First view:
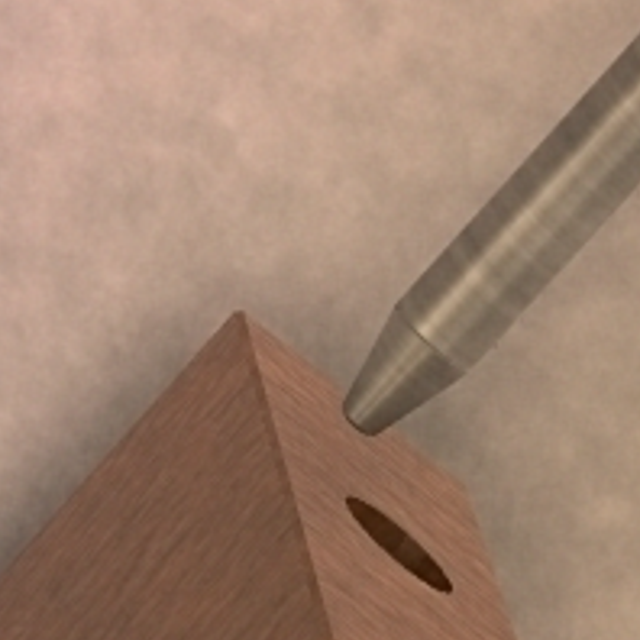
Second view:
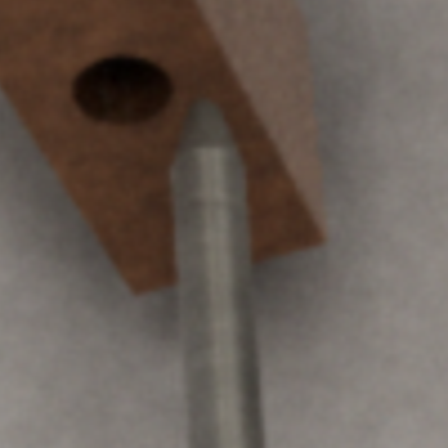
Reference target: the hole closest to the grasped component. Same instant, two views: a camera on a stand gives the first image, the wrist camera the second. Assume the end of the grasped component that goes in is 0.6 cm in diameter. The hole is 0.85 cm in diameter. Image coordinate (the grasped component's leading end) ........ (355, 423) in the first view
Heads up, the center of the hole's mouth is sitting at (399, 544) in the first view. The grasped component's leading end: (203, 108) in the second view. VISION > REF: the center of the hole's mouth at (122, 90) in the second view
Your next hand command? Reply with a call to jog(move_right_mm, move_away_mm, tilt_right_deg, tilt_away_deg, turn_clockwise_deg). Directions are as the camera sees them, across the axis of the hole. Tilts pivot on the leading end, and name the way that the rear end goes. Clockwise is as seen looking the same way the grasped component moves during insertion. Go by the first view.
jog(6.7, 1.7, 0, 1, 0)
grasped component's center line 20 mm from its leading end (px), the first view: (578, 176)
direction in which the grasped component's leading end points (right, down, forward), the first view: [-0.67, 0.73, 0.17]
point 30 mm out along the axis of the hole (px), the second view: (139, 374)
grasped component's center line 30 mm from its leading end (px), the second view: (222, 392)
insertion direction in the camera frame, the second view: [-0.09, -0.86, 0.50]
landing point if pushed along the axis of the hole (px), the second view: (200, 71)
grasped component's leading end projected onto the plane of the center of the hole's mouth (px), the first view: (310, 473)
